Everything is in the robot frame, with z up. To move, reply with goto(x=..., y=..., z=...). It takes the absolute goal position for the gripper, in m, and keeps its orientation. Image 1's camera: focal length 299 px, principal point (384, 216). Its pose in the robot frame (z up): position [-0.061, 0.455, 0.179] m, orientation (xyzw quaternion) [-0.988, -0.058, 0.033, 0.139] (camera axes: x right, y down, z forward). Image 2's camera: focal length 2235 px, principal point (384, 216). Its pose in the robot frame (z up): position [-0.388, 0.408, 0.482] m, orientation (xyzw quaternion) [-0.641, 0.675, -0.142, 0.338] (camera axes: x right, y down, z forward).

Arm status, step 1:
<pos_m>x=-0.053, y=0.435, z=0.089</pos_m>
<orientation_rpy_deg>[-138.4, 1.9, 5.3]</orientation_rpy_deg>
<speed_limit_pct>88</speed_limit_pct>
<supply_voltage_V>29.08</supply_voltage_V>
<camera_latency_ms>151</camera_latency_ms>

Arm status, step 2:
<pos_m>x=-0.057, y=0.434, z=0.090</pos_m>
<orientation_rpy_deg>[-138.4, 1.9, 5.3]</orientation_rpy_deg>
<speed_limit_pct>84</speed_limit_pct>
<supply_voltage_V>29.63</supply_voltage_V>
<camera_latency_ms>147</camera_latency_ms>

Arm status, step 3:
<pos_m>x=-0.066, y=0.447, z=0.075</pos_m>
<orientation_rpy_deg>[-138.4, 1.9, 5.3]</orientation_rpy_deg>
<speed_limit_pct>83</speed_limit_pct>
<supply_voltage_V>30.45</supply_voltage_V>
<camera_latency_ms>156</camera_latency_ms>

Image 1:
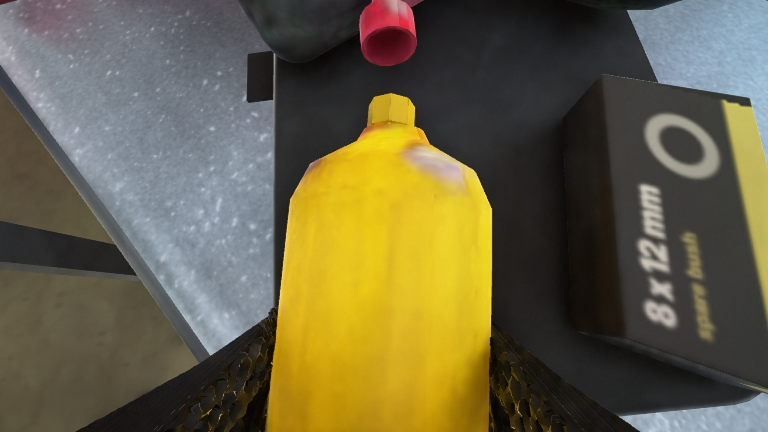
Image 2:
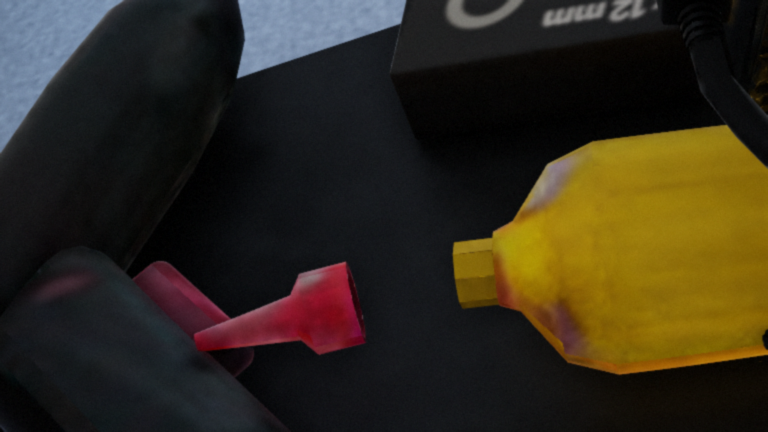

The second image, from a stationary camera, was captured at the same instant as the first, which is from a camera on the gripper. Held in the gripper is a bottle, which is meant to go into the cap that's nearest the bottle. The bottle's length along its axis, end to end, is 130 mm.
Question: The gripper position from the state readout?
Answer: x=-0.066, y=0.447, z=0.075
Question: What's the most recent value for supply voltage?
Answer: 30.45 V
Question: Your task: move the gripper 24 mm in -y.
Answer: goto(x=-0.066, y=0.423, z=0.075)
